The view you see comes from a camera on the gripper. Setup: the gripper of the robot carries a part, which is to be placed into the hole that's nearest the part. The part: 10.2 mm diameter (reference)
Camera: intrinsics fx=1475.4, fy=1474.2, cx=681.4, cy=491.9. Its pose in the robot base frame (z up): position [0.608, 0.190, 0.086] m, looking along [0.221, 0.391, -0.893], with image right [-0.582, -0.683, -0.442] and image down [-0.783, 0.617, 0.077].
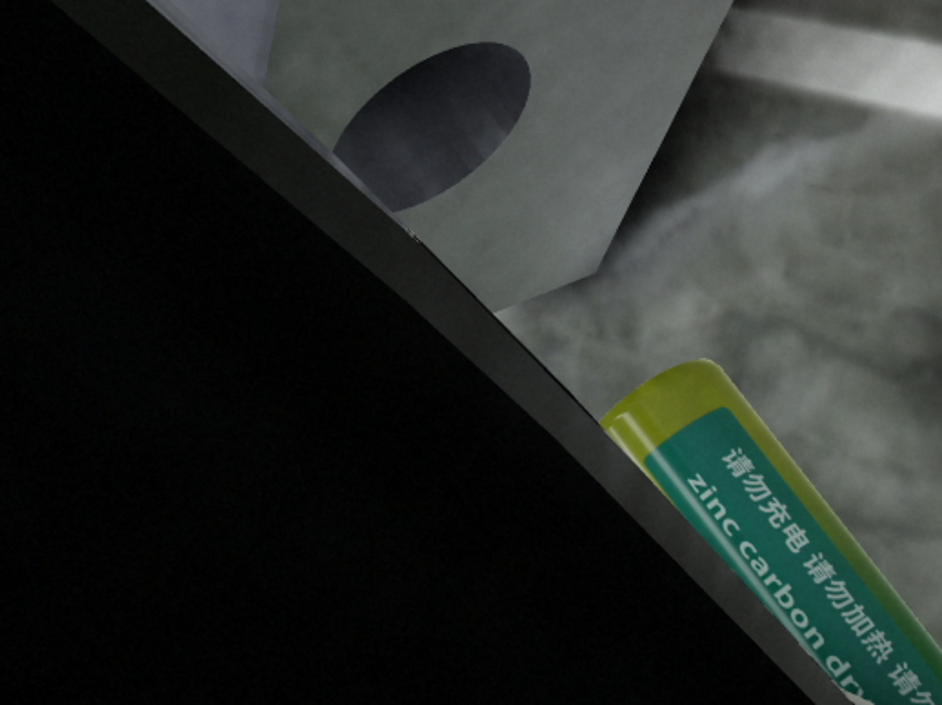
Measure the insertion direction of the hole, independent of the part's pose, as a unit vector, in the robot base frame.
[1.00, 0.00, 0.00]
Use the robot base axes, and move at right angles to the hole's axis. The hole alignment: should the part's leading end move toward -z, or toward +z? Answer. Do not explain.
+z
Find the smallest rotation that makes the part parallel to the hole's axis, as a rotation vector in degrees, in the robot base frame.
[0, -1, -1]
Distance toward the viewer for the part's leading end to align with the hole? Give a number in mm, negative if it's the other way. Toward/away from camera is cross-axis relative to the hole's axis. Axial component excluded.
8.0
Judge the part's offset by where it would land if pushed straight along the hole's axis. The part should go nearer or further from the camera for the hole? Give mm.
Nearer, 8.0 mm.
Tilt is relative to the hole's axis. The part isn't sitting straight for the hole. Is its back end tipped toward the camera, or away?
Toward
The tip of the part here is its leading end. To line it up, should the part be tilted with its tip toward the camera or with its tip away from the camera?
Tilt it 2° with its tip toward the camera.
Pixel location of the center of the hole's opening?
(431, 132)
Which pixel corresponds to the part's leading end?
(644, 409)
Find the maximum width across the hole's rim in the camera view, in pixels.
238
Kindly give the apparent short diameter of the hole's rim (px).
121
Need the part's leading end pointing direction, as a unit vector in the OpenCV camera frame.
[-0.58, -0.77, 0.25]
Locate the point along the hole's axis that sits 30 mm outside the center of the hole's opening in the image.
(740, 546)
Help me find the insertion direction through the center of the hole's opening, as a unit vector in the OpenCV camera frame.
[-0.58, -0.78, 0.22]
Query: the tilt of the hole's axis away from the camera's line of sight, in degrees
61
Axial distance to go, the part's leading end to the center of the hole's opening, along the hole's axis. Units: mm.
18.5 mm
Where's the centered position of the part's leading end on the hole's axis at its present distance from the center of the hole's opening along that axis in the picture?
(616, 379)
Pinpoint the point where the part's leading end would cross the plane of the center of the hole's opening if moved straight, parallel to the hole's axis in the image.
(474, 182)
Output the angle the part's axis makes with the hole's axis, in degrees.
2
